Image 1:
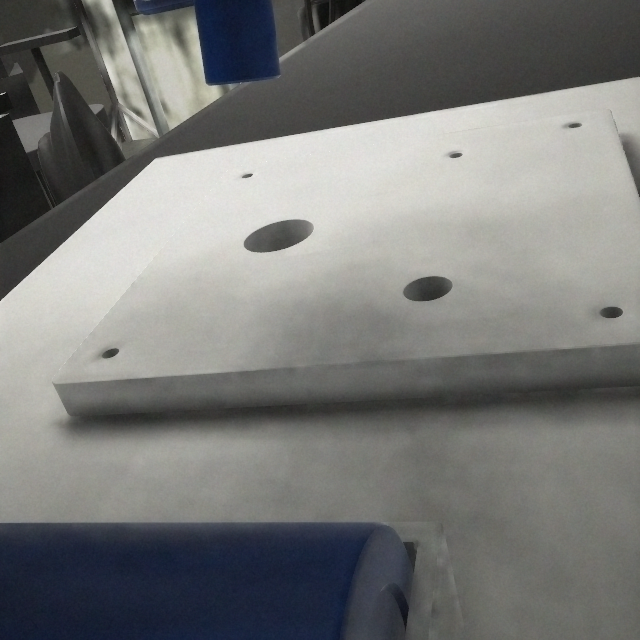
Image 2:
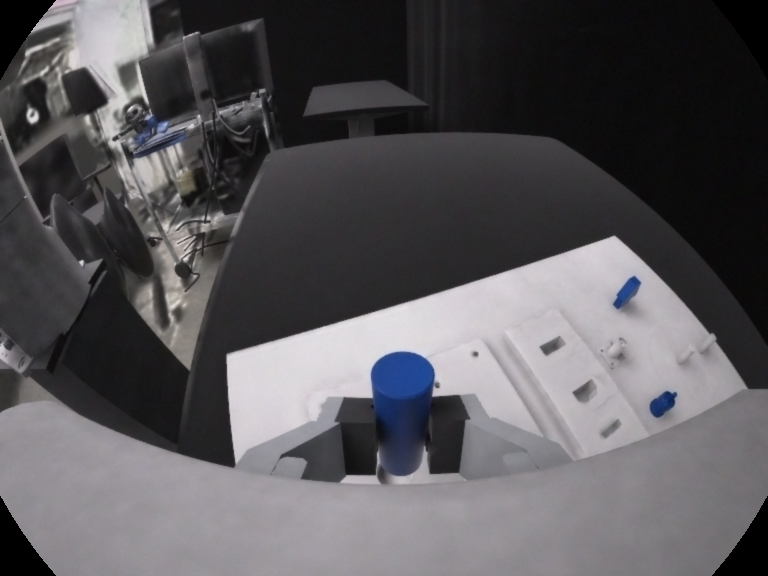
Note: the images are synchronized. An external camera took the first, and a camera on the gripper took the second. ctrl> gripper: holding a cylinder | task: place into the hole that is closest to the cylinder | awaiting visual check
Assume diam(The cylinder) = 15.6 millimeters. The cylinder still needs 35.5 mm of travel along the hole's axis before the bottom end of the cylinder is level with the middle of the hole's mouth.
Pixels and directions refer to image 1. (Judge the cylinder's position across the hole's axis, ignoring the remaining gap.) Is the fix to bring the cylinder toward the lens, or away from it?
Away from the lens, 1.6 mm.
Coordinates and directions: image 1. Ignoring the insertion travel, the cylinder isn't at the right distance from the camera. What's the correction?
Move it farther from the camera.
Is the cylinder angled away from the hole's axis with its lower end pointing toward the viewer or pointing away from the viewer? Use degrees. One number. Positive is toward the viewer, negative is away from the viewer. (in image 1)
+10
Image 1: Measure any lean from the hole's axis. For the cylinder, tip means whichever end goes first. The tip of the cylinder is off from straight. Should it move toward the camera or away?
away
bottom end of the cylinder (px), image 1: x=243, y=81
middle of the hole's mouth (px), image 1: x=278, y=235
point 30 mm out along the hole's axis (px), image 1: x=242, y=108
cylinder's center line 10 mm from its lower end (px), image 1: x=236, y=30
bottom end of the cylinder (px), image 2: x=400, y=457
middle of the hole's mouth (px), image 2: x=394, y=472
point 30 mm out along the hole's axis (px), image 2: x=394, y=460
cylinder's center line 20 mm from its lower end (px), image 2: x=401, y=431
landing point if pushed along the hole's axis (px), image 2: x=399, y=472
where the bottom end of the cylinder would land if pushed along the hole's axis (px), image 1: x=286, y=235
